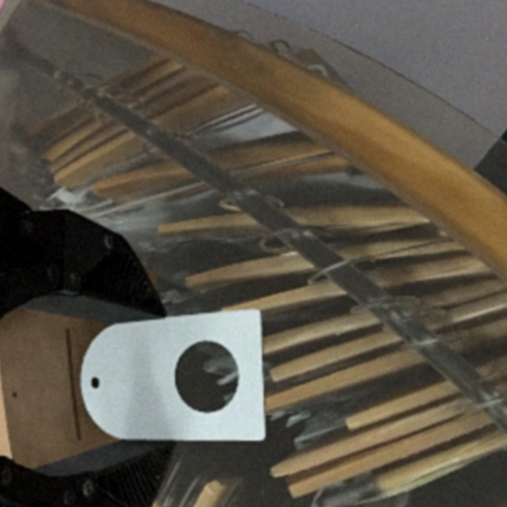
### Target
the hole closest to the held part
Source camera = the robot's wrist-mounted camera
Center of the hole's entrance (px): (72, 384)
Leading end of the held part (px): (81, 383)
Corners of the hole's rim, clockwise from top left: (65, 327), (69, 327), (81, 439), (77, 441)
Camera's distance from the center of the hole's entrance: 22.4 cm
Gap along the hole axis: 1.5 mm

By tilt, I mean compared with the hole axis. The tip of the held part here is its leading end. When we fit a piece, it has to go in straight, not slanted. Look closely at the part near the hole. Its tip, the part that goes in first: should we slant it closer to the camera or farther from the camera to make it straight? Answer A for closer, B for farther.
B

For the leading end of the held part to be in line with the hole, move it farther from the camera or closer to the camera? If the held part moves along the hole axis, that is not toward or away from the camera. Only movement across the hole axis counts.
Closer

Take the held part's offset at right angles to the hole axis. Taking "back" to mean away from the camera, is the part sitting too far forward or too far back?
too far back
